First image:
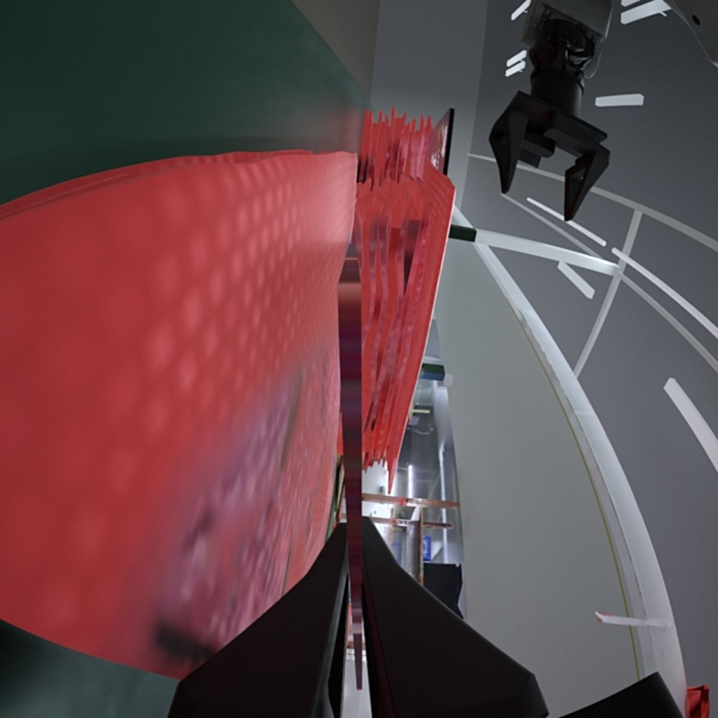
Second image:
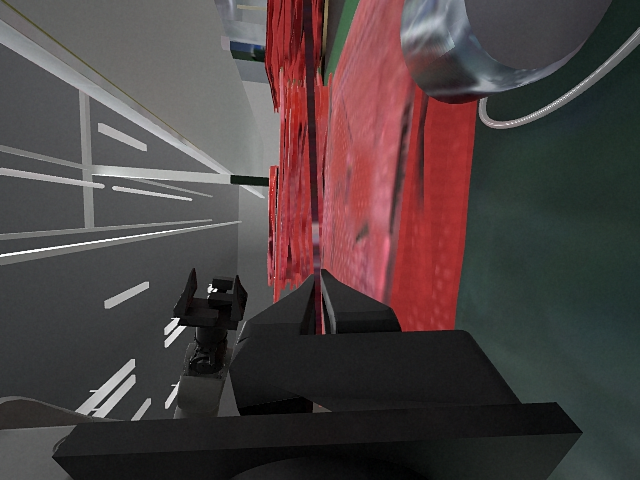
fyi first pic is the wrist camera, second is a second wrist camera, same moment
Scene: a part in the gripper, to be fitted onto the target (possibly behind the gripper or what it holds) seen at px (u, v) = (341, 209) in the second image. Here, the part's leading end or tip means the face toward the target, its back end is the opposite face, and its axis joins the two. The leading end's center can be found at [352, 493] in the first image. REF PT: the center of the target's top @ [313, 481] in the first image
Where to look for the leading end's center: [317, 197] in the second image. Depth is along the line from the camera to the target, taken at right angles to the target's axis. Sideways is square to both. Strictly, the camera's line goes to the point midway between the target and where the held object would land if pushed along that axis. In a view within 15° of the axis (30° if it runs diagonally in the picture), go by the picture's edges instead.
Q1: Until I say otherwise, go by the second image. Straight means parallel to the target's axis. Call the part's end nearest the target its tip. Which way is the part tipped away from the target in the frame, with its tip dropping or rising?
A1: rising
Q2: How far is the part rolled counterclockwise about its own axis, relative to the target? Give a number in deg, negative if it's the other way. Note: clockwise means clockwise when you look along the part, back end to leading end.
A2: -11
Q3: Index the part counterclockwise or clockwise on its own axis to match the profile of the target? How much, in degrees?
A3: Counterclockwise, 11 deg
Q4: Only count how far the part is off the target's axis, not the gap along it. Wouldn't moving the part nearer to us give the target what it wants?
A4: Yes
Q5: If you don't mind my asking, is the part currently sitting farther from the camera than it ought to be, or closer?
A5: farther
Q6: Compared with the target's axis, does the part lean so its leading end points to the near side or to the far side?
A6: Near side
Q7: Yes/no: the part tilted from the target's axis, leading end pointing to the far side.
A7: No
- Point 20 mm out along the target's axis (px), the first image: [352, 487]
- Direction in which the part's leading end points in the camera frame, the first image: [-1.00, 0.01, -0.01]
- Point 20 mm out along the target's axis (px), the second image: [317, 208]
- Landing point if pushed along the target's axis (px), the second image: [341, 199]
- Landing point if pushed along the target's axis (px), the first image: [314, 487]
